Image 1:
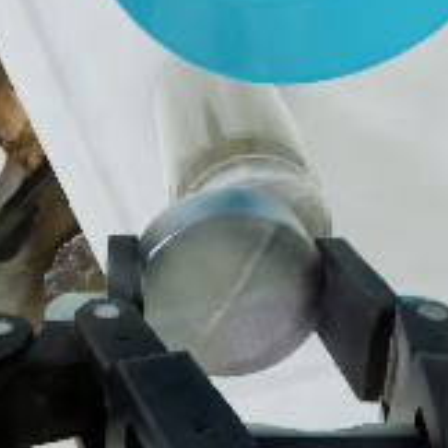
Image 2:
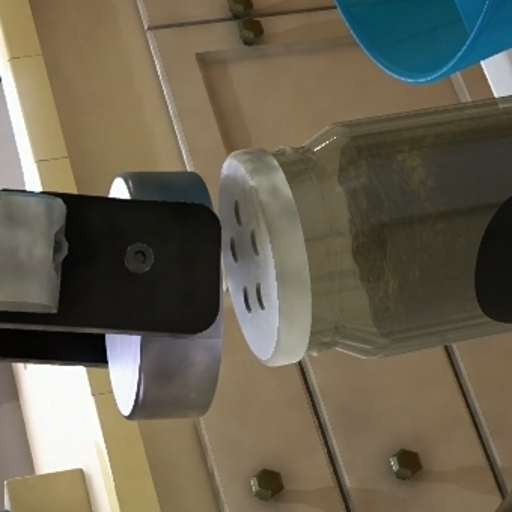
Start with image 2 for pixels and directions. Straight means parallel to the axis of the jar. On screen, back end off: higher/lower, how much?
Higher, 8.5°
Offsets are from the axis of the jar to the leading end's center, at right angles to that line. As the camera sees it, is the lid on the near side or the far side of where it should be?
the far side
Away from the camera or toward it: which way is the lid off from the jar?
away
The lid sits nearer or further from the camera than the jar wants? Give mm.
Further, 9.5 mm.
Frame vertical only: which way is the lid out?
Toward the bottom
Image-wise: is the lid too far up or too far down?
Too far down
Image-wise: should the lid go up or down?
Up
